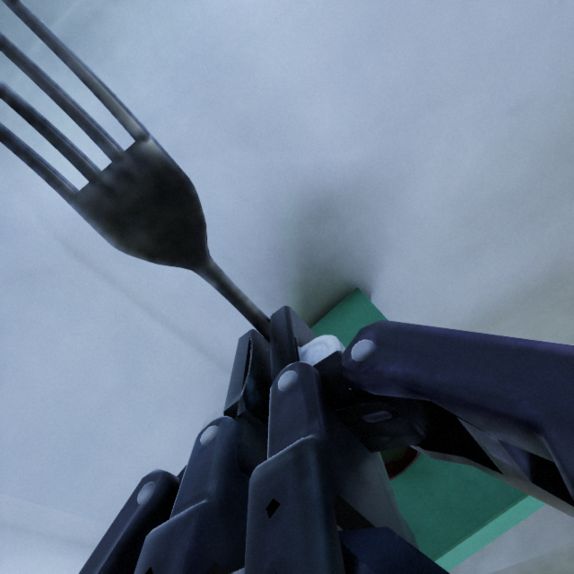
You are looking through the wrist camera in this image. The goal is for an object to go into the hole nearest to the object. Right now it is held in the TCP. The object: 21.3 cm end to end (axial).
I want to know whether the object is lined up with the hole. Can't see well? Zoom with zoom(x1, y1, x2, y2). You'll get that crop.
zoom(330, 400, 440, 510)
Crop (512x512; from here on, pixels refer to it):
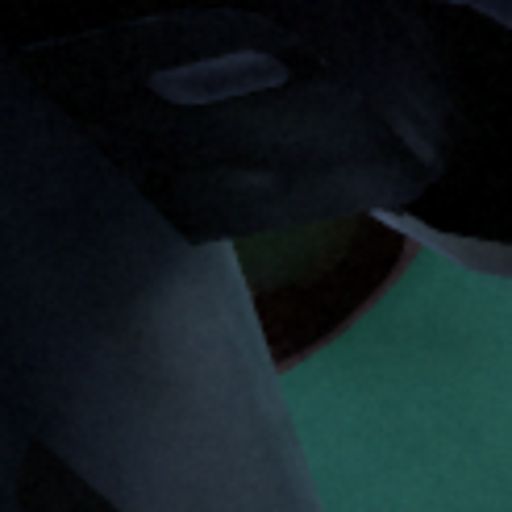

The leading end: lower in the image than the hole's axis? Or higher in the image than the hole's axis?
Higher

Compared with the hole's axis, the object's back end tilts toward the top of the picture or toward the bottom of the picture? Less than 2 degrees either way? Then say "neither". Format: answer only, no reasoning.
Up

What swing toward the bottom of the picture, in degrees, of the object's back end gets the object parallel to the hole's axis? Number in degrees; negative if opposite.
7

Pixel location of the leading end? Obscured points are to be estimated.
(326, 268)

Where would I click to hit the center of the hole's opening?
(311, 298)

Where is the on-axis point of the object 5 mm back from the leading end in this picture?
(304, 246)

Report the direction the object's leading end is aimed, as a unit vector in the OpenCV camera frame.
[0.60, 0.66, 0.45]

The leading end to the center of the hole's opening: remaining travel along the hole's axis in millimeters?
0.8 mm

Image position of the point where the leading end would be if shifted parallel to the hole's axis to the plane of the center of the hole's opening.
(330, 271)
